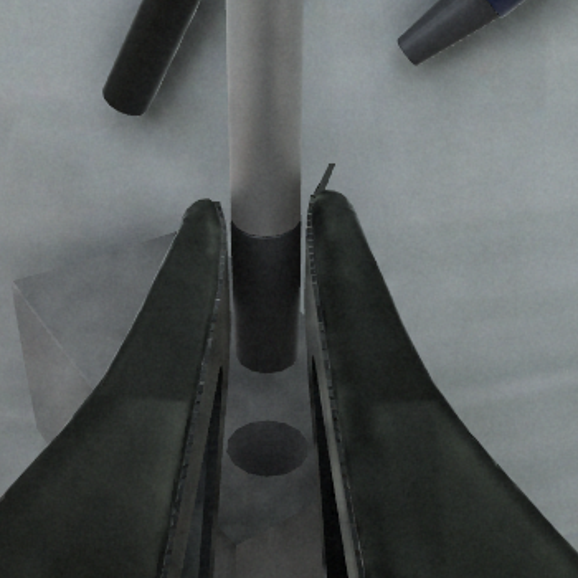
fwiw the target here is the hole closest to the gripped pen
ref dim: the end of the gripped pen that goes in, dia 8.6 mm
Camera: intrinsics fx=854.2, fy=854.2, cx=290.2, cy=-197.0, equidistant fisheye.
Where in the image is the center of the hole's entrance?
[267, 447]
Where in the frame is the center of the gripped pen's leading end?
[267, 352]
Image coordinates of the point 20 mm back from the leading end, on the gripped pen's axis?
[266, 240]
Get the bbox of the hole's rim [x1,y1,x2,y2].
[226, 421, 308, 475]
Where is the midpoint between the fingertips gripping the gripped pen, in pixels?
[267, 225]
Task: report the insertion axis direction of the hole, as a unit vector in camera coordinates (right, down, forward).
[-0.02, 1.00, 0.09]
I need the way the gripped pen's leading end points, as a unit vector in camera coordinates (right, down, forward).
[-0.01, 0.99, 0.15]
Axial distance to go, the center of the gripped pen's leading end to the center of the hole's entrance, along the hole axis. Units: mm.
15.8 mm
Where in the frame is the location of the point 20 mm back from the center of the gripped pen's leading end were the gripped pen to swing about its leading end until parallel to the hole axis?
[268, 235]
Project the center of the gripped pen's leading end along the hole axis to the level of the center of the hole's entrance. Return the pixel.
[266, 428]
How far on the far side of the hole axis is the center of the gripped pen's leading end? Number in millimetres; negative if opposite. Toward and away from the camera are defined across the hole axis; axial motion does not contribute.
3.9
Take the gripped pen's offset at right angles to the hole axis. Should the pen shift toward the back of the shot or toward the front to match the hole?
Toward the front
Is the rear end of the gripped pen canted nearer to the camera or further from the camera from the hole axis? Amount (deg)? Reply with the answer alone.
3 deg nearer
